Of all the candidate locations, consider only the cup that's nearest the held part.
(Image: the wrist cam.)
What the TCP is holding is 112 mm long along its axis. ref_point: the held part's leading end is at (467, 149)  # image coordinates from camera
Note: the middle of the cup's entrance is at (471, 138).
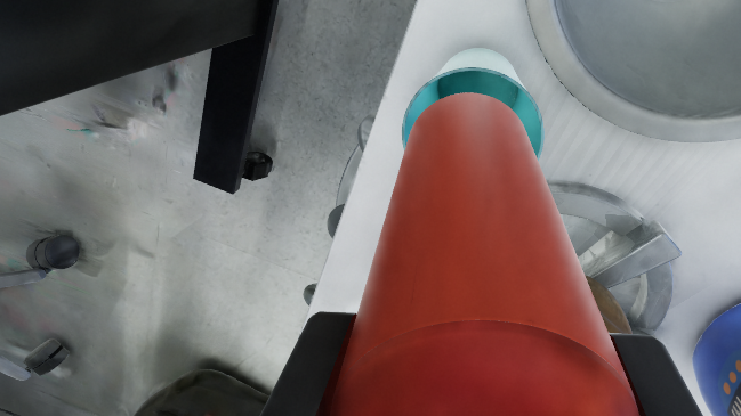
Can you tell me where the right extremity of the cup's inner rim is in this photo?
(540, 147)
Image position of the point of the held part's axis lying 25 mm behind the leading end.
(469, 190)
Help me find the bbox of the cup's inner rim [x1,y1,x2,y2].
[404, 70, 541, 198]
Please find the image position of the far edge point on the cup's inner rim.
(463, 198)
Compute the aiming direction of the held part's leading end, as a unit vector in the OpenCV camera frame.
[0.06, -0.44, 0.90]
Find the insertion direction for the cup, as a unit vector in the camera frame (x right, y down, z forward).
[0.13, -0.43, 0.90]
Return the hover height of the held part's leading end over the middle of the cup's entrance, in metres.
0.0242
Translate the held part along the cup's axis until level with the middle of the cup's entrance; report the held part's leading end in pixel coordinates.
(471, 121)
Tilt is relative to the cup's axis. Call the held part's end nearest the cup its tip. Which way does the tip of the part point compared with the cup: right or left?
Left
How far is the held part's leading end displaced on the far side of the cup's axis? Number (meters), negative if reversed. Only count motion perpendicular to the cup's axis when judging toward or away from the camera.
-0.0061
